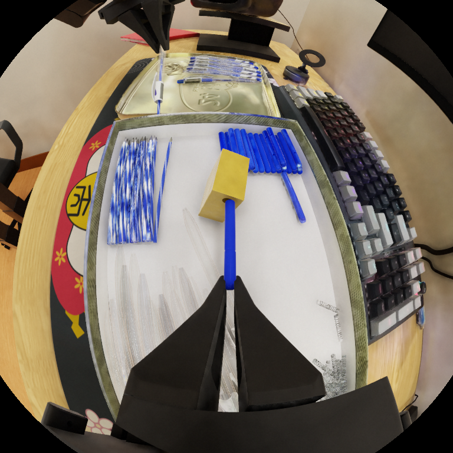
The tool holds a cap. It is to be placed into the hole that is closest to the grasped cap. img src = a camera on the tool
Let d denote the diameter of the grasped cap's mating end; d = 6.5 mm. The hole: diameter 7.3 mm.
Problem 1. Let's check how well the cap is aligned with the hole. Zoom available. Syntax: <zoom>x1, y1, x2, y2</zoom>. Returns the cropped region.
<zoom>180, 160, 280, 260</zoom>
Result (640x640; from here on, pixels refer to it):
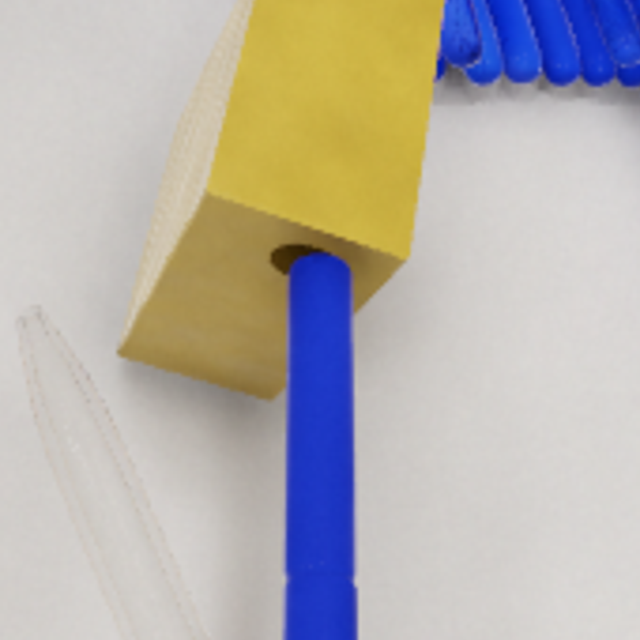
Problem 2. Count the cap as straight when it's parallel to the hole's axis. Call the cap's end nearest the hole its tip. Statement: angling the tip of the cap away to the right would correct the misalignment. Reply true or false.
true
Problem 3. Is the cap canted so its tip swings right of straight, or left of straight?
Left
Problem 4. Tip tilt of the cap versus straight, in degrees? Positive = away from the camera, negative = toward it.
+6°
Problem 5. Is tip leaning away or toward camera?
away
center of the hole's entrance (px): [304, 263]
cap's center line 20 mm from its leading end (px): [320, 444]
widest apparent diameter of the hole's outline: 72 px
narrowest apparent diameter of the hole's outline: 36 px
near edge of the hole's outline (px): [307, 245]
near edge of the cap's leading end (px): [323, 252]
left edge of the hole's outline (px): [269, 256]
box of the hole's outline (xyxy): [269, 244, 340, 281]
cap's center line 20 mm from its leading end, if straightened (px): [287, 450]
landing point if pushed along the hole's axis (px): [320, 266]
